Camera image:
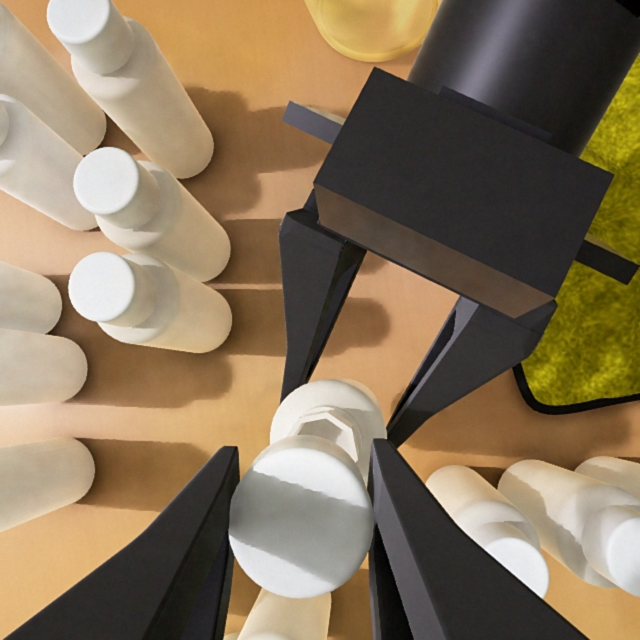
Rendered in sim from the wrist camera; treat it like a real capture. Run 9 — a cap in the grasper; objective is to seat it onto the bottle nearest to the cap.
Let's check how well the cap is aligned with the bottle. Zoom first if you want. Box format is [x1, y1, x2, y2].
[190, 370, 400, 580]
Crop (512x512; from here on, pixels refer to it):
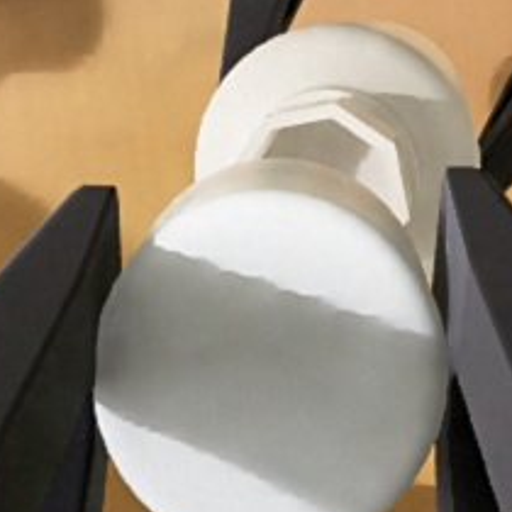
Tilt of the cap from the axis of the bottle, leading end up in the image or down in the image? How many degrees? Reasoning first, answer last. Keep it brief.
Leading end at x=277, y=309
20 mm back along its center line: x=271, y=365
If it were straight, that would be at x=248, y=366
The difference has a component of 1.0 px up in the image
At about 14.67 px/mm, that's 1.0 / 14.67 = 0.1 mm
Its back end leans asin(0.1 / 20) = 0° that way
=> 0 degrees
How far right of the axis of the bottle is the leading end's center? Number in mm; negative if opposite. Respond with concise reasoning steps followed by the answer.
Leading end at x=277, y=309, bottle at x=317, y=197
Gap along the axis ≈ 34.0 mm
Pushed straight on, it lands at x=310, y=246
Its miss has a component of 6.0 px left
Scale that way ≈ 9.37 px/mm
Offset = 6.0 / 9.37 = 0.6 mm
=> -0.6
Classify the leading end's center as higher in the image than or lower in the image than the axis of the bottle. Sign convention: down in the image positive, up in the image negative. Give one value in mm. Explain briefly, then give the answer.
Leading end at x=277, y=309, bottle at x=317, y=197
Gap along the axis ≈ 34.0 mm
Pushed straight on, it lands at x=310, y=246
Its miss has a component of 49.6 px down in the image
Scale that way ≈ 9.56 px/mm
Offset = 49.6 / 9.56 = 5.2 mm
=> +5.2
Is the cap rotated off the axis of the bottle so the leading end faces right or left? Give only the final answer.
left
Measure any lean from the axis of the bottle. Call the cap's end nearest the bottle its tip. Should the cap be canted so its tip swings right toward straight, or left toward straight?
Right
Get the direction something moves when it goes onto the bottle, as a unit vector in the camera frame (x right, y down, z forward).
[0.08, 0.09, 0.99]
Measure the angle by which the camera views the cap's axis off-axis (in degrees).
11 degrees
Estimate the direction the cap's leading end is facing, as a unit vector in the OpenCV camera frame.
[0.00, 0.10, 1.00]
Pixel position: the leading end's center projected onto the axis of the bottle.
x=285, y=246
